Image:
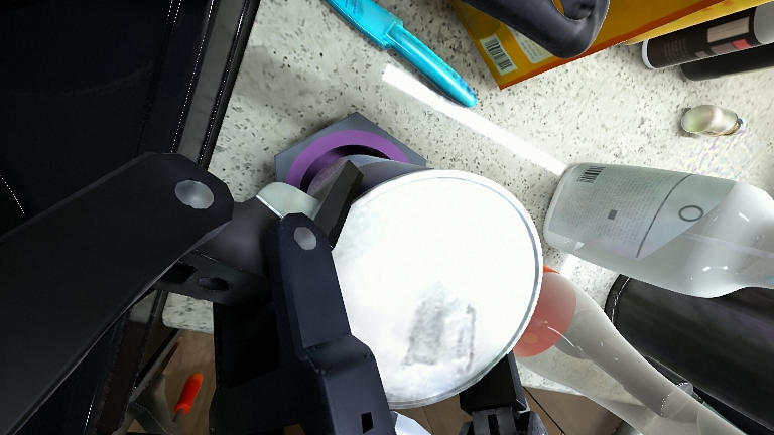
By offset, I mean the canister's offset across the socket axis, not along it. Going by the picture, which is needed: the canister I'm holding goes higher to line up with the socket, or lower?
higher
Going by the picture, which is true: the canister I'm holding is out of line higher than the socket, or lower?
lower
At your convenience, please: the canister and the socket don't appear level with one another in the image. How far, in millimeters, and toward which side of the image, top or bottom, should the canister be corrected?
Toward the top, 4.9 mm
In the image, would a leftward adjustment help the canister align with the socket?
Yes
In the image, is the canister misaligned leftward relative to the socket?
No
